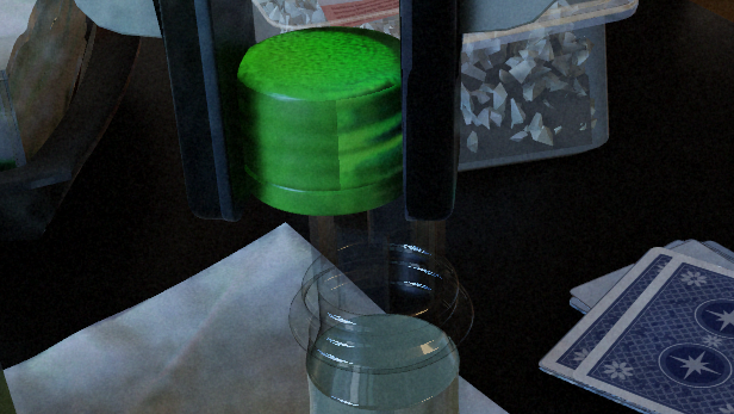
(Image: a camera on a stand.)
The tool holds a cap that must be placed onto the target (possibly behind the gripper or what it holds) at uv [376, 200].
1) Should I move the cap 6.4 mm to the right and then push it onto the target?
Yes. It's already straight, so go ahead.

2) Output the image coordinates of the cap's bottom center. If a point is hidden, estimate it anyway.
(331, 171)

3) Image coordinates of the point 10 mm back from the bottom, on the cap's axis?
(328, 108)

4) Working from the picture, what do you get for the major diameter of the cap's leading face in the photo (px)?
177

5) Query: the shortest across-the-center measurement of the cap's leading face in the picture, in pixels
85

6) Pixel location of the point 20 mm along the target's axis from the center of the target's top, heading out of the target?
(372, 75)

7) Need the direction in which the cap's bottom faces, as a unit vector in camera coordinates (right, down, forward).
[0.05, 0.82, 0.57]

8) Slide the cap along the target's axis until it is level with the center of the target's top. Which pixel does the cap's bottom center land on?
(333, 205)

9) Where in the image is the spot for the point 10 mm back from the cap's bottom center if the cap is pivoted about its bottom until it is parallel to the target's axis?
(327, 109)
